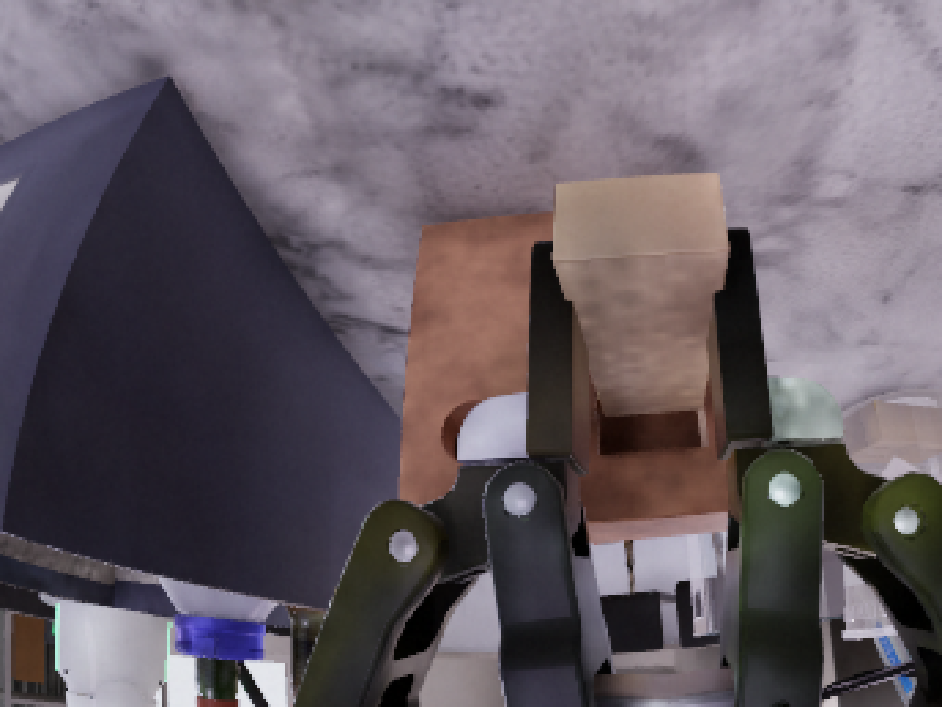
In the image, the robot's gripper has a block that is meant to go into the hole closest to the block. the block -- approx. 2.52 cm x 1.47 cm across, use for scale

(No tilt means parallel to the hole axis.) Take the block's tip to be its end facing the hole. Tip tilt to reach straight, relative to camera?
5° toward the camera.
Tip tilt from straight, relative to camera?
5° away from the camera.
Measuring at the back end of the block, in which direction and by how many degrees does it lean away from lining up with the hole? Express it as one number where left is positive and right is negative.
+3°
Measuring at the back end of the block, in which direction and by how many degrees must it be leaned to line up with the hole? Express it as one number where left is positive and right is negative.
-3°
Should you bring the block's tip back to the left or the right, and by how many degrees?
The left, 3°
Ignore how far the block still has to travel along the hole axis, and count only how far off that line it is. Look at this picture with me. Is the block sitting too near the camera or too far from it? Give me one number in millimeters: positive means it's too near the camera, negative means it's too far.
-7 mm
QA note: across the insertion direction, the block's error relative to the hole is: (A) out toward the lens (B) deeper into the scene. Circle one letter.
B
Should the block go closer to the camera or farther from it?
Closer
